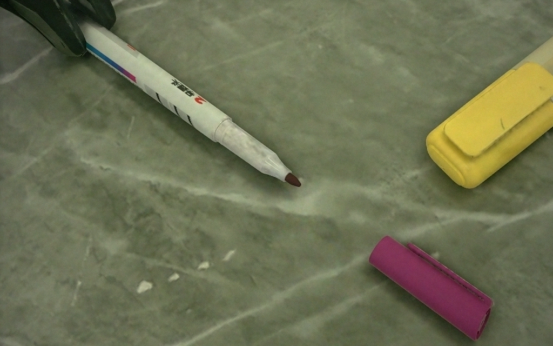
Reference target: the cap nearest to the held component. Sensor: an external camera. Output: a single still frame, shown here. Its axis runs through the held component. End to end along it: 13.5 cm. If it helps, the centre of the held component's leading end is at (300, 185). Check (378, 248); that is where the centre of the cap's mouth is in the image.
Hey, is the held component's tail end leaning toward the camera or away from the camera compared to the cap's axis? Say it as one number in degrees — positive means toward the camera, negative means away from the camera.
-0.2
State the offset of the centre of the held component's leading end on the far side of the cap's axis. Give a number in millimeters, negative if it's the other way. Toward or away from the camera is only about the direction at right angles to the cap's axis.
-1.5
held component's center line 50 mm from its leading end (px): (191, 107)
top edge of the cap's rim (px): (387, 237)
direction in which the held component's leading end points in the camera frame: [0.76, 0.54, -0.37]
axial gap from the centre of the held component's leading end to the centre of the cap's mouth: 33.7 mm
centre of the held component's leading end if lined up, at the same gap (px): (298, 191)
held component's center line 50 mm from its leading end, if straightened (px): (190, 107)
